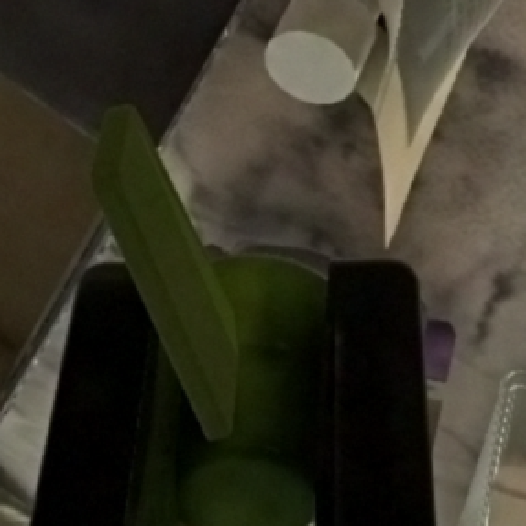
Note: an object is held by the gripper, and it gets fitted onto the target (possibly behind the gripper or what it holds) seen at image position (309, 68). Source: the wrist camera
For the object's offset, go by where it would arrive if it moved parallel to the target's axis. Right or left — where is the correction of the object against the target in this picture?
Left
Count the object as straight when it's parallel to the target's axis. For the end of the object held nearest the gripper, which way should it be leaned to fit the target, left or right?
left
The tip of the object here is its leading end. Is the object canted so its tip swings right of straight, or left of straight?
Left
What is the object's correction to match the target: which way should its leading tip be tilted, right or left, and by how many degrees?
Right, 14 degrees
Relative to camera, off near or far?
Far
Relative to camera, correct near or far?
Near
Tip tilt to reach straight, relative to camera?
14° toward the camera.
